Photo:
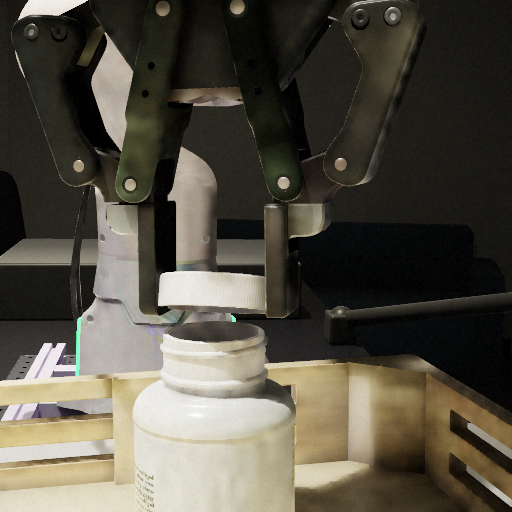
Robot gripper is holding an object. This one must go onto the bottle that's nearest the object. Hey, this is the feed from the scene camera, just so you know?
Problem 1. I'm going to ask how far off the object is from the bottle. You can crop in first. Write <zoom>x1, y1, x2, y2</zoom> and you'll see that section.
<zoom>130, 240, 310, 420</zoom>
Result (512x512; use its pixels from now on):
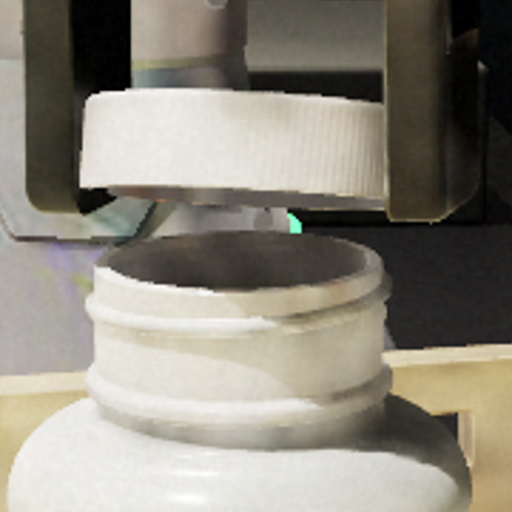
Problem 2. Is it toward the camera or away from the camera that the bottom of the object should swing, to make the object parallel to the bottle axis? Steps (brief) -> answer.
If it were straight, the object would be seen about 79° from end-on
It's seen about 93° from end-on
Its rear end leans 93 - 79 = 14° away from the camera, so its bottom points toward the camera
Final answer: away
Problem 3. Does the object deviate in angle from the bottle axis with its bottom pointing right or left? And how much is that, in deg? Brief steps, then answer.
Bottom at (248, 198)
10 mm back along its center line: (253, 115)
If it were straight, that would be at (248, 116)
The difference has a component of 5.1 px right
At about 8.32 px/mm, that's 5.1 / 8.32 = 0.6 mm
Its rear end leans asin(0.6 / 10) = 3° that way, so its bottom points left
Final answer: 3 degrees left
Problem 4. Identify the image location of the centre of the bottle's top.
(238, 259)
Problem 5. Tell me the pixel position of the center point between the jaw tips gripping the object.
(255, 212)
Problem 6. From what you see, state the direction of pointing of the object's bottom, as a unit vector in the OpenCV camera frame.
[-0.05, 0.99, -0.11]
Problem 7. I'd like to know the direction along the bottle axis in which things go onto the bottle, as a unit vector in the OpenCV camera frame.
[0.00, 0.99, 0.14]
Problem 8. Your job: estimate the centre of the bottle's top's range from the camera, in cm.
33.8 cm
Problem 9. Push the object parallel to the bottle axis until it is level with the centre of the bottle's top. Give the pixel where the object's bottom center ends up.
(249, 263)
